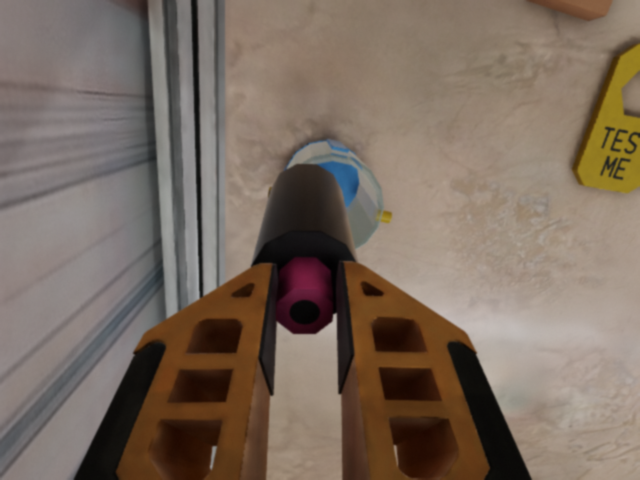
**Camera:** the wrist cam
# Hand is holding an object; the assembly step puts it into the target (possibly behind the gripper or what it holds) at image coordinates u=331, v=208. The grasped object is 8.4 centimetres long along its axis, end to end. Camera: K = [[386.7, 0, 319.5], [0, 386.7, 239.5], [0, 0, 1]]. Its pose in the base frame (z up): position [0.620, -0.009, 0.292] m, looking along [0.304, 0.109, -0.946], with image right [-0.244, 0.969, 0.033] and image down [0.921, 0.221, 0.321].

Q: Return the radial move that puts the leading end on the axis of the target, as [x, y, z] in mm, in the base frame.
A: [4.3, 13.6, 0.0]
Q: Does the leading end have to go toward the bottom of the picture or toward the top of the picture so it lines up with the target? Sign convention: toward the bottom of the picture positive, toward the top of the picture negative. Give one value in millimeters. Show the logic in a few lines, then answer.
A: Leading end at (306, 198), target at (331, 208)
Gap along the axis ≈ 9.6 mm
Pushed straight in, it lands at (306, 193)
Its miss has a component of 15.3 px toward the top of the picture
Scale that way ≈ 2.03 px/mm
Offset = 15.3 / 2.03 = 7.5 mm
So: +7.5
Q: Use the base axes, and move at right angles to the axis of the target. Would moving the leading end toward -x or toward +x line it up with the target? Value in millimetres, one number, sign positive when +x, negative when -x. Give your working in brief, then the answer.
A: Move to the right ≈ 12.1 mm, along [-0.24, 0.97, 0.00]
Move toward the bottom of the picture ≈ 7.5 mm, along [0.97, 0.24, 0.00]
x: 12.1 × -0.24 + 7.5 × 0.97 = 4.4 mm
So: +4.4
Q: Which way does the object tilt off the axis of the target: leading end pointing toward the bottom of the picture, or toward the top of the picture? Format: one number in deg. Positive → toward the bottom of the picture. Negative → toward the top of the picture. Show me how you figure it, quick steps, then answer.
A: Leading end at (306, 198)
50 mm back along its center line: (305, 250)
If it were straight, that would be at (306, 231)
The difference has a component of 19.9 px toward the bottom of the picture
At about 2.81 px/mm, that's 19.9 / 2.81 = 7.1 mm
Its rear end leans asin(7.1 / 50) = 8° that way, so its leading end points toward the top of the picture
So: -8
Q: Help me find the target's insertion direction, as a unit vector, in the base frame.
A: [0.00, 0.00, -1.00]
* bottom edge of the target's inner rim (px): (330, 253)
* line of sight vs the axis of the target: 15°
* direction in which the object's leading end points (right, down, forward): [-0.03, -0.45, 0.89]
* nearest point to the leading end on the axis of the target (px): (332, 214)
